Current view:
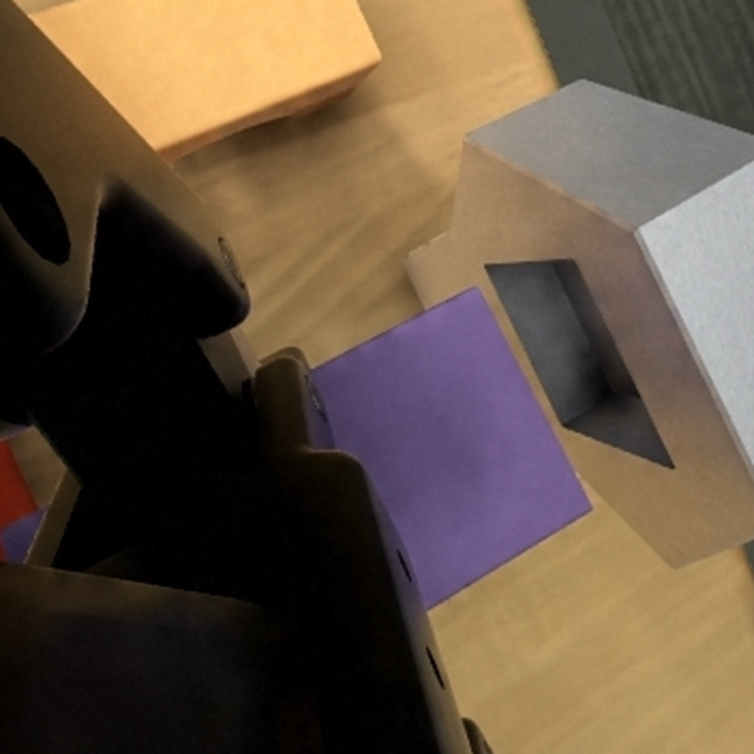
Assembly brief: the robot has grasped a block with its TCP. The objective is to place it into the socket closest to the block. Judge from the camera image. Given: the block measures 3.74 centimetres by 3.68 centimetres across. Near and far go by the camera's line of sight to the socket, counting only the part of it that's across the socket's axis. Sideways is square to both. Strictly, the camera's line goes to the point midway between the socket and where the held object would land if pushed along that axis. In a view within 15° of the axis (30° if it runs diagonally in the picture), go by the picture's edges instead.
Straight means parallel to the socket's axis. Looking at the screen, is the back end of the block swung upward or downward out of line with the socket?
upward

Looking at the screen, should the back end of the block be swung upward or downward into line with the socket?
downward

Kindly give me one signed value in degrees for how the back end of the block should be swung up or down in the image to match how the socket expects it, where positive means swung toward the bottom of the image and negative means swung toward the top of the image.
+3°

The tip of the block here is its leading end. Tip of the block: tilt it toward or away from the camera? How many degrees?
Away, 7°

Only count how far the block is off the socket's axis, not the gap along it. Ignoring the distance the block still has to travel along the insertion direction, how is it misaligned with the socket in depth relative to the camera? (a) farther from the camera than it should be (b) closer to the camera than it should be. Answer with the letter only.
b

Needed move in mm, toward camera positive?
-2.0 mm

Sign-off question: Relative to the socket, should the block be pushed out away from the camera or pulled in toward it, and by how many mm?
Out away from the camera, 2.0 mm
